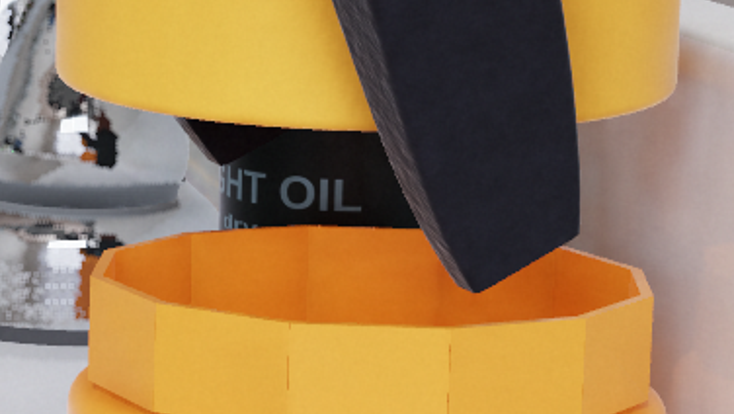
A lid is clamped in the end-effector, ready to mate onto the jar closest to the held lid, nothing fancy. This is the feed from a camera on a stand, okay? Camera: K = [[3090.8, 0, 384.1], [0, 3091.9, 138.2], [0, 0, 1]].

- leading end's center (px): [366, 80]
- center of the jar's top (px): [372, 271]
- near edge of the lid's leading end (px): [363, 133]
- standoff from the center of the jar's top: 21.8 mm
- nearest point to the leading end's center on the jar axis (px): [379, 88]
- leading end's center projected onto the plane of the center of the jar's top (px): [359, 260]
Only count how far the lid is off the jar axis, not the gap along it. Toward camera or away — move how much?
7.5 mm toward the camera.
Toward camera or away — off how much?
7.5 mm away from the camera.
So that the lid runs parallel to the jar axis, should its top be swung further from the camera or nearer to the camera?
further
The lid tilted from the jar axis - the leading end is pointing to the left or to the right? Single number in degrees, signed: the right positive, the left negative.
+0.8
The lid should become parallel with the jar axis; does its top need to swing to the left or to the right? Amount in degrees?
right, 0.8 deg
